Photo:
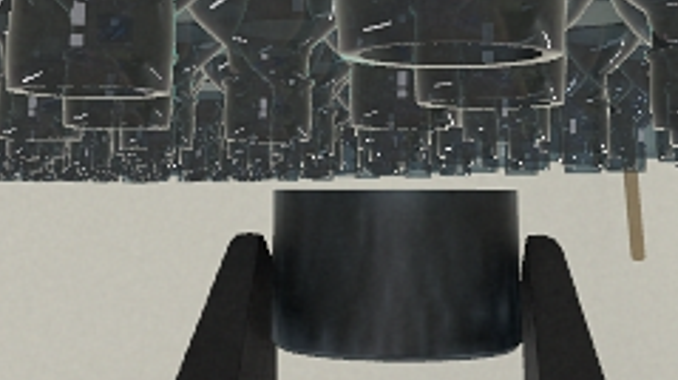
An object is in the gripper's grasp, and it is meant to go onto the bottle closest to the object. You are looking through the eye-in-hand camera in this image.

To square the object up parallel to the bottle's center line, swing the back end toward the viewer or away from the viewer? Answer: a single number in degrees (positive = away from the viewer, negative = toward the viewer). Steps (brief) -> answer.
If it were straight, the object would be seen about 90° from end-on
It's seen about 90° from end-on
Its back end leans 90 - 90 = 0°
Final answer: 0
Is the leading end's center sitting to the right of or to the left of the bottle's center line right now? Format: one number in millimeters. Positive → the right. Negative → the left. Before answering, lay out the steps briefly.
Leading end at (394, 190), bottle at (450, 55)
Gap along the axis ≈ 14.4 mm
Pushed straight on, it lands at (394, 65)
Its miss has a component of 56.2 px to the left
Scale that way ≈ 8.83 px/mm
Offset = 56.2 / 8.83 = 6.4 mm
Final answer: -6.4
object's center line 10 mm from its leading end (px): (395, 280)
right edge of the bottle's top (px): (564, 55)
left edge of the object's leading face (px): (274, 189)
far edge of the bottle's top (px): (448, 68)
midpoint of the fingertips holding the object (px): (395, 251)
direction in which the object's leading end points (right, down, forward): [0.00, -0.98, 0.21]
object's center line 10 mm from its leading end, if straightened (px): (395, 280)
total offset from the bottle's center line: 11.3 mm
